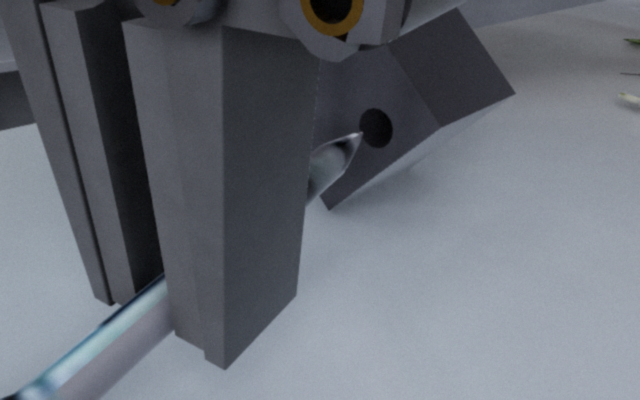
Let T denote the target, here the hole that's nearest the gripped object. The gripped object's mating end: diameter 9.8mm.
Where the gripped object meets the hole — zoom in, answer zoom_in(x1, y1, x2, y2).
zoom_in(250, 50, 420, 220)
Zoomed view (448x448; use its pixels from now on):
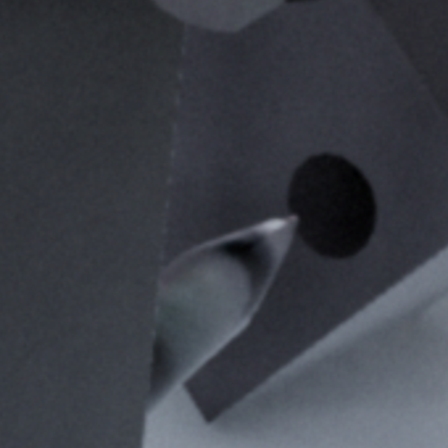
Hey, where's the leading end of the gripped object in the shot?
[295, 219]
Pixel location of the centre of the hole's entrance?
[331, 206]
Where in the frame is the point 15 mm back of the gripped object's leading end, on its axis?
[229, 276]
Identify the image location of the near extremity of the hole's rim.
[372, 190]
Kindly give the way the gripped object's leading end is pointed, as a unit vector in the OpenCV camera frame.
[0.52, -0.49, 0.70]
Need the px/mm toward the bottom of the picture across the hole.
8.6
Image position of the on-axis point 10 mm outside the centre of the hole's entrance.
[279, 226]
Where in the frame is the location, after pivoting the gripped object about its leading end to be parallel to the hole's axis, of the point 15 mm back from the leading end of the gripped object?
[209, 252]
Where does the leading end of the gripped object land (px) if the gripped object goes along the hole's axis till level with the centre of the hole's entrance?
[332, 204]
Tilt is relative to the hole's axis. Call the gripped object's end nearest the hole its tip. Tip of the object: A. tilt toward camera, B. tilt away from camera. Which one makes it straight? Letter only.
A
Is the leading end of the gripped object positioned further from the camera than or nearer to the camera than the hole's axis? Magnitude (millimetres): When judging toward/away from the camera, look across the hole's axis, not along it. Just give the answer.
0 mm
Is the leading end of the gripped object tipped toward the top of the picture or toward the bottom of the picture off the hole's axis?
up
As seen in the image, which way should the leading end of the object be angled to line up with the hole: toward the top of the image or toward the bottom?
bottom
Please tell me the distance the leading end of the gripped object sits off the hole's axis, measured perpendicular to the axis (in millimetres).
0
